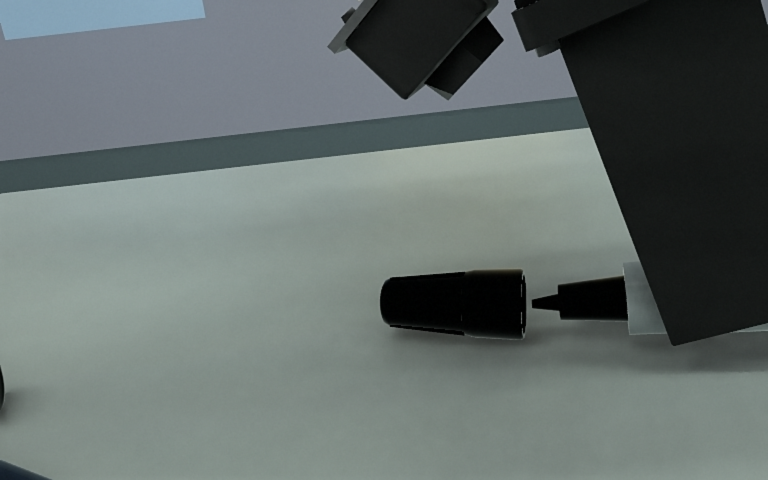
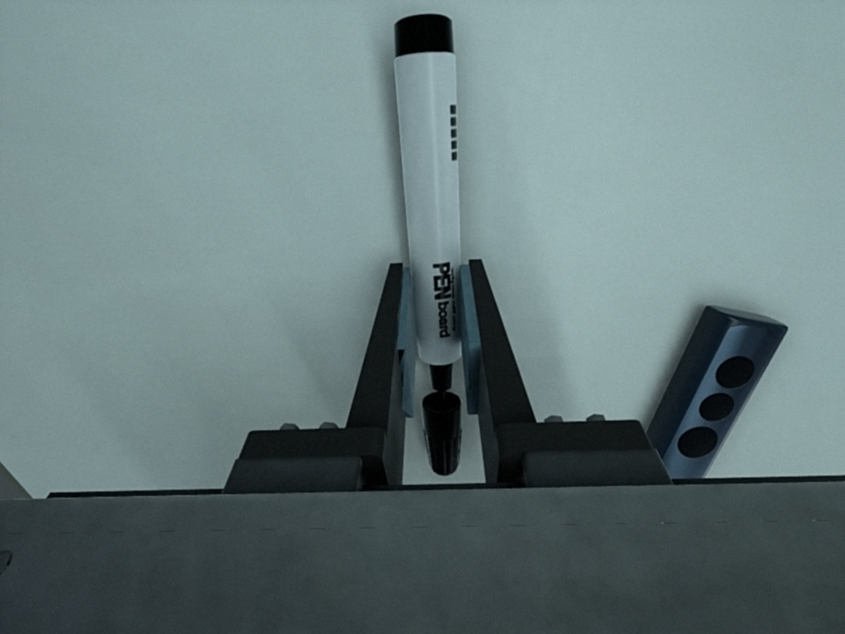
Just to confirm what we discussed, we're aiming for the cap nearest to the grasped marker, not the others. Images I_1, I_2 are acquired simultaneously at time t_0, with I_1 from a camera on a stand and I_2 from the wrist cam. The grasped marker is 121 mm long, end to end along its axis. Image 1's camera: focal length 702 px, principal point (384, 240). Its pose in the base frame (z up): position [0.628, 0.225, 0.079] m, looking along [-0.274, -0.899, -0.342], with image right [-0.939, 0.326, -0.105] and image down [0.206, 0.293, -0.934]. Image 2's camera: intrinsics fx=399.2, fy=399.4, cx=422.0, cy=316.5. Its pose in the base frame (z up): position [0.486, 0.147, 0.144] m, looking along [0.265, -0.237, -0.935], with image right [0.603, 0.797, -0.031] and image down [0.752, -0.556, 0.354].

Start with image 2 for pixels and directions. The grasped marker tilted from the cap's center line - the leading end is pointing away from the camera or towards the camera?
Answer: Away
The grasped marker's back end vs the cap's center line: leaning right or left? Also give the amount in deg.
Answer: 0 degrees
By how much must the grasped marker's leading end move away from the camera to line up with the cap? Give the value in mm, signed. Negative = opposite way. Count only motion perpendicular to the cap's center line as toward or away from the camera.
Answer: 0.3
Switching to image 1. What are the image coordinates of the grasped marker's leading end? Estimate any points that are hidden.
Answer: (532, 304)
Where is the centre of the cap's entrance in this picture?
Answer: (523, 304)
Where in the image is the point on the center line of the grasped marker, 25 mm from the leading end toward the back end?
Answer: (650, 296)
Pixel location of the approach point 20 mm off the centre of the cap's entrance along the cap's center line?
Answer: (617, 305)
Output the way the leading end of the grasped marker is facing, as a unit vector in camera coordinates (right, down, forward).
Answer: [-0.95, 0.09, 0.30]
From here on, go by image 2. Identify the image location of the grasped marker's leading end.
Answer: (442, 397)
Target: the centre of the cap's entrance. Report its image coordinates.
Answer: (441, 401)
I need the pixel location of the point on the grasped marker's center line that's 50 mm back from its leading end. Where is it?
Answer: (436, 277)
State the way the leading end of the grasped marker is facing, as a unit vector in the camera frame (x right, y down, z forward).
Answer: [0.06, 0.90, 0.43]
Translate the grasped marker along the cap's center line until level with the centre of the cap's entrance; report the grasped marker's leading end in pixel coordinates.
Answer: (442, 401)
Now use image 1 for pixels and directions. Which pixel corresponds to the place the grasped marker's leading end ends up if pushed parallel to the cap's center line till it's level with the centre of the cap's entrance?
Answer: (523, 303)
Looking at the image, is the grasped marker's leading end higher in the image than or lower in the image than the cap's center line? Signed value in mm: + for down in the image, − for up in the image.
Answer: -0.1
